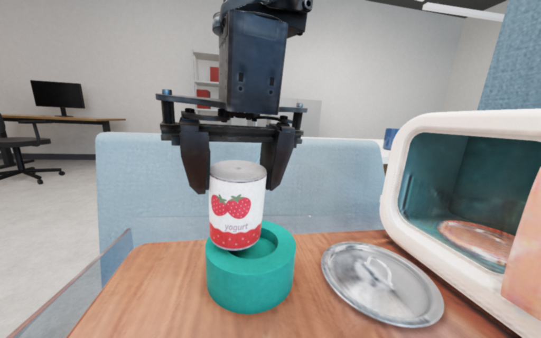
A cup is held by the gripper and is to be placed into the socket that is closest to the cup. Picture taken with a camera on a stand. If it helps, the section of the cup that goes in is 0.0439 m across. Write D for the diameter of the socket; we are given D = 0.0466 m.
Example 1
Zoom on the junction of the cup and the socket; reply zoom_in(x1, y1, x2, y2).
zoom_in(160, 150, 310, 300)
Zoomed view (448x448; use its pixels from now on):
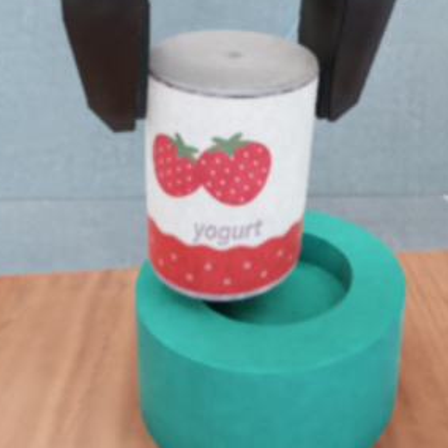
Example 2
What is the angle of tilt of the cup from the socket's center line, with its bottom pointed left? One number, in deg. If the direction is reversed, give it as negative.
2.1
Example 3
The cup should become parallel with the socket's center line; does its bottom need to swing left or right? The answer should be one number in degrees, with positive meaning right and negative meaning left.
2.1
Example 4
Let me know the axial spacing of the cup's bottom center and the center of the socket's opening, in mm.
5.7
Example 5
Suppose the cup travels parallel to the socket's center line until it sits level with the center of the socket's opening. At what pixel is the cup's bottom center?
(225, 264)
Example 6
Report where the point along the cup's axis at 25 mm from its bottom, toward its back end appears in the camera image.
(228, 173)
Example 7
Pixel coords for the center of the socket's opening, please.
(273, 270)
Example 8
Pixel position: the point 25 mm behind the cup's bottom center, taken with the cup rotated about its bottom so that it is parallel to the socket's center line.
(226, 169)
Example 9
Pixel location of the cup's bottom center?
(225, 247)
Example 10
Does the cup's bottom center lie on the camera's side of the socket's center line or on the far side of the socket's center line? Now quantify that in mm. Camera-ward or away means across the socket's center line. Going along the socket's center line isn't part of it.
3.8 mm to the far side
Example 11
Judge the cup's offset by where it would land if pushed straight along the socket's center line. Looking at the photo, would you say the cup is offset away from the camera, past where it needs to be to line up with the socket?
Yes
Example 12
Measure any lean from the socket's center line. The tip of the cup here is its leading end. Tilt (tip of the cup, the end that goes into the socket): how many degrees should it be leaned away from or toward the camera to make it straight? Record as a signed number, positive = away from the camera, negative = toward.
-6.4°
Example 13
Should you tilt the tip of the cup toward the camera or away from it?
toward
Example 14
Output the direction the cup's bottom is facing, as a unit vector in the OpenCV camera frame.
[-0.10, 0.93, 0.34]
